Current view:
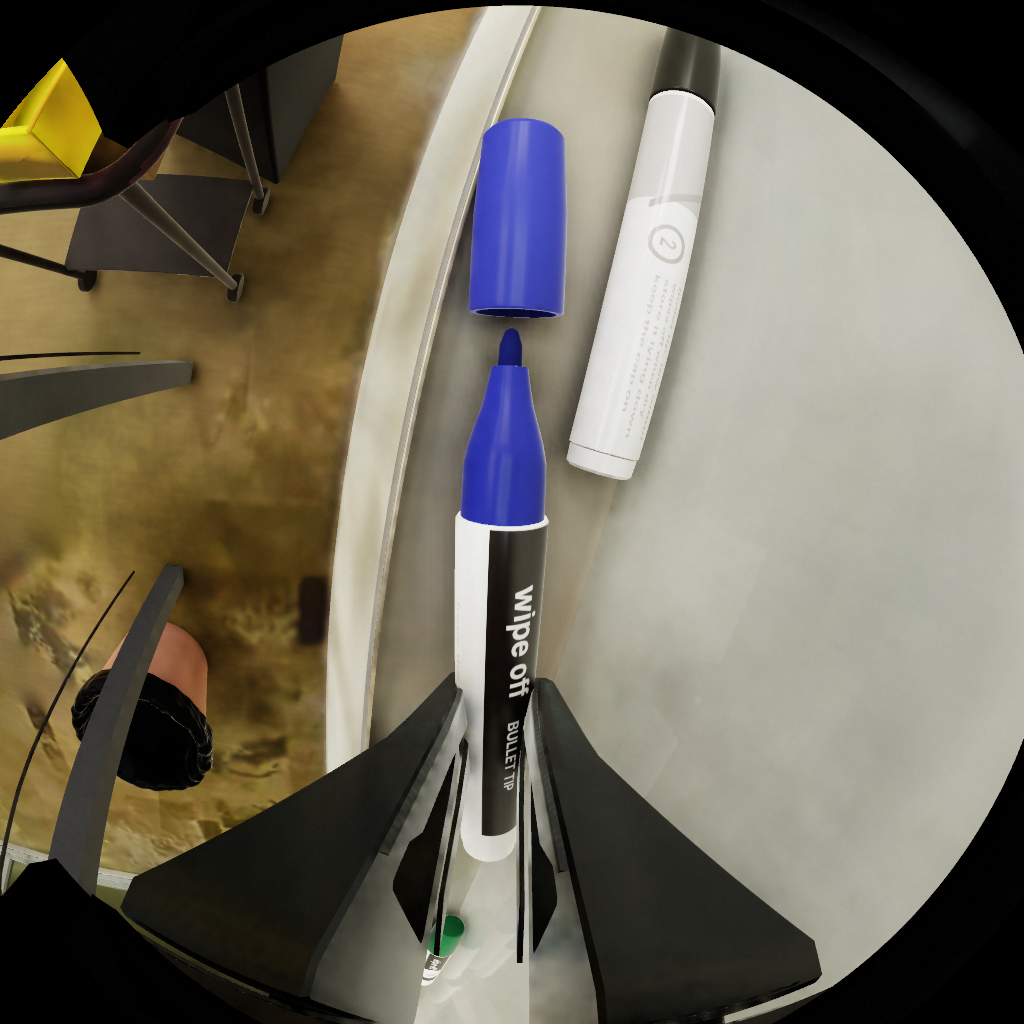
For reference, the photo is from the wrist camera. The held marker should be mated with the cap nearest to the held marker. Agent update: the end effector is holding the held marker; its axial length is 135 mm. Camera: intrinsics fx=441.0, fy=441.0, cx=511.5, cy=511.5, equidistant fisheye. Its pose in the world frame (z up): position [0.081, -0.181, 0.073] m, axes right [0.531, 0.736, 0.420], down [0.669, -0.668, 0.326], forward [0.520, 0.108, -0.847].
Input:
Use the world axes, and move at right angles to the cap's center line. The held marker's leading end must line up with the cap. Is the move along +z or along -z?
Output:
-z

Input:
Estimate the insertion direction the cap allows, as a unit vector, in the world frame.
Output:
[-0.78, 0.62, 0.01]

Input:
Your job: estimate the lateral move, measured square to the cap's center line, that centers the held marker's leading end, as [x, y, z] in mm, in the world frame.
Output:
[1.7, 2.2, -4.3]

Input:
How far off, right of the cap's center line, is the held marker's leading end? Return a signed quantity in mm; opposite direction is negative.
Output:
-1

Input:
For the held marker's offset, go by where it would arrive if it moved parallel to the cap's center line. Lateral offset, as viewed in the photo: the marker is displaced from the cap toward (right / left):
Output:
Left

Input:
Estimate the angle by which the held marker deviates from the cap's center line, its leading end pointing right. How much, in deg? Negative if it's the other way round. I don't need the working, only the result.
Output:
0

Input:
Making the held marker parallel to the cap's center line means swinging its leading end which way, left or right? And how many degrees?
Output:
0 deg

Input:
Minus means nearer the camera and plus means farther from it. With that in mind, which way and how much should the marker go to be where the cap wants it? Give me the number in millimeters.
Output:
+5 mm

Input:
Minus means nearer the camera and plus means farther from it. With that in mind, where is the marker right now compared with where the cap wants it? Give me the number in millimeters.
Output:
-5 mm

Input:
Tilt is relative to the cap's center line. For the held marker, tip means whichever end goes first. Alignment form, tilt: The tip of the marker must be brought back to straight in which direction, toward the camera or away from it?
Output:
The tip must be brought back 7° toward the camera.

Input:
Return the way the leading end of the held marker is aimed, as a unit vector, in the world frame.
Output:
[-0.74, 0.66, -0.10]

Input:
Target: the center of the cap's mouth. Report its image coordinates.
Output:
(516, 313)

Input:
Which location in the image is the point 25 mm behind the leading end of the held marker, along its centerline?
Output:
(504, 464)

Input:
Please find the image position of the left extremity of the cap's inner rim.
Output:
(475, 311)

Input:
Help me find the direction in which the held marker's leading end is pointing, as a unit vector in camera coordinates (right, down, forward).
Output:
[0.05, -0.97, -0.23]

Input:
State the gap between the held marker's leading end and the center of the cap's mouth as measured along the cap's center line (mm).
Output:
3

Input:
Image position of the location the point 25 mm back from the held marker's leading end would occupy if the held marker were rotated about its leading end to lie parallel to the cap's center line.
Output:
(506, 461)

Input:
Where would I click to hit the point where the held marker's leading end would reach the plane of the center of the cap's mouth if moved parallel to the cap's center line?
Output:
(512, 310)
